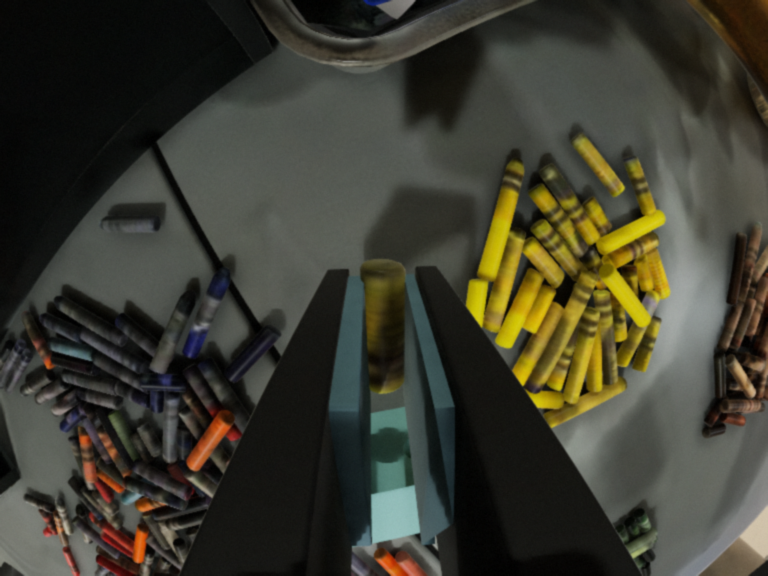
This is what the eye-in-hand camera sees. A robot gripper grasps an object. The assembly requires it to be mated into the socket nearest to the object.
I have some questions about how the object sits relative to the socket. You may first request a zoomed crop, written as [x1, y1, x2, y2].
[220, 166, 630, 576]
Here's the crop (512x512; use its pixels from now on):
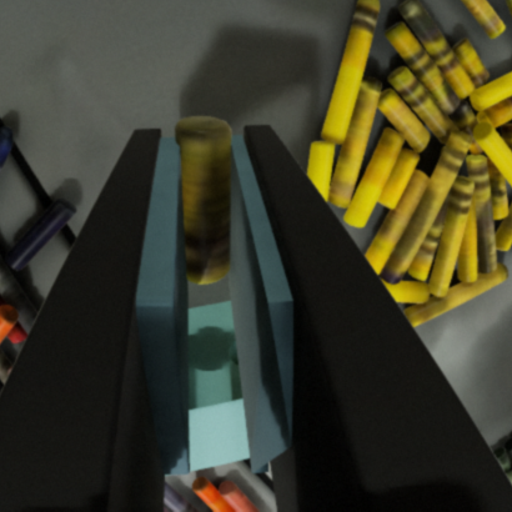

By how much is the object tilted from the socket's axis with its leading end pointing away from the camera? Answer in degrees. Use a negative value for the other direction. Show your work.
Leading end at x=206, y=274
20 mm back along its center line: x=204, y=168
If it were straight, that would be at x=200, y=169
The difference has a component of 1.0 px away from the camera
At about 2.91 px/mm, that's 1.0 / 2.91 = 0.3 mm
Its back end leans asin(0.3 / 20) = 1° that way, so its leading end points towards the camera
=> -1

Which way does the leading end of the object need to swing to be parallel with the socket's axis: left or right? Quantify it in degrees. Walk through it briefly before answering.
Leading end at x=206, y=274
20 mm back along its center line: x=204, y=168
If it were straight, that would be at x=200, y=169
The difference has a component of 4.3 px right
At about 6.69 px/mm, that's 4.3 / 6.69 = 0.6 mm
Its back end leans asin(0.6 / 20) = 2° that way, so its leading end points left
=> Right, 2°

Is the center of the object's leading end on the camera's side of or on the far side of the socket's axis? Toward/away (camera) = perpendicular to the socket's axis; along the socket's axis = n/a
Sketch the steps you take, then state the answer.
Leading end at x=206, y=274, socket at x=250, y=351
Gap along the axis ≈ 29.2 mm
Pushed straight in, it lands at x=212, y=380
Its miss has a component of 27.6 px towards the camera
Scale that way ≈ 3.45 px/mm
Offset = 27.6 / 3.45 = 8.0 mm
=> Camera's side

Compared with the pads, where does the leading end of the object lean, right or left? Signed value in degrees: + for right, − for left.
0

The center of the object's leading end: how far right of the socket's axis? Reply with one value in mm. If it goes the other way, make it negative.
-8.2
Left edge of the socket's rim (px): x=228, y=352
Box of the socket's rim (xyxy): [228, 336, 272, 368]
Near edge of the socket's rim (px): x=251, y=368
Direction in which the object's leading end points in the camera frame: [0.01, 0.92, 0.38]
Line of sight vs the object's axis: 52°
